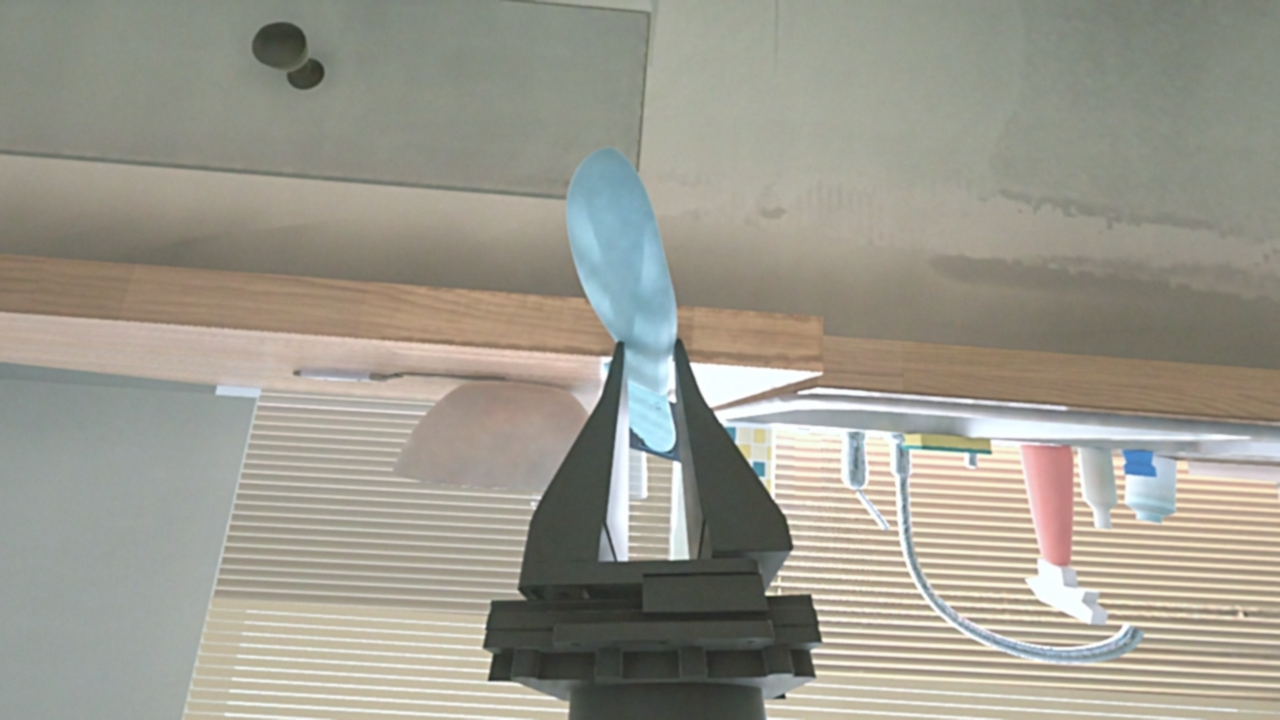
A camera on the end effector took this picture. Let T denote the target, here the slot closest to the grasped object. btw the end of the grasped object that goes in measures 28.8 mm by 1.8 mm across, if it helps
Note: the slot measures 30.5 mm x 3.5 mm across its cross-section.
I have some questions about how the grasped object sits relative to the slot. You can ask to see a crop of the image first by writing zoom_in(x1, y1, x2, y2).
zoom_in(620, 400, 720, 500)
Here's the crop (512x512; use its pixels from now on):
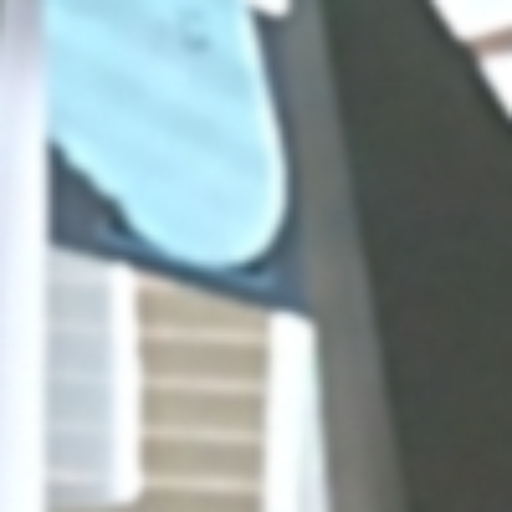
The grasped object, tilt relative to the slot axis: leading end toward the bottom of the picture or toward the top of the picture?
down
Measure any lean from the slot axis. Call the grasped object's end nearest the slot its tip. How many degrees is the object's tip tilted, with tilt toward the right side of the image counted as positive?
2°
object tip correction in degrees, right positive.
-2
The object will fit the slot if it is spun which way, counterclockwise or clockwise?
counterclockwise
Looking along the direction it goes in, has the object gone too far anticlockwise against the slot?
No
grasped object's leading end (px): [185, 253]
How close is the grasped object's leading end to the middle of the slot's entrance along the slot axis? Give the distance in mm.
Hard to tell from nearly end-on: roughly 0 to 32 mm. A side view would help.
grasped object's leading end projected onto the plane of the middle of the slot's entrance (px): [185, 253]
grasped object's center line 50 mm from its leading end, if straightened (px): [185, 267]
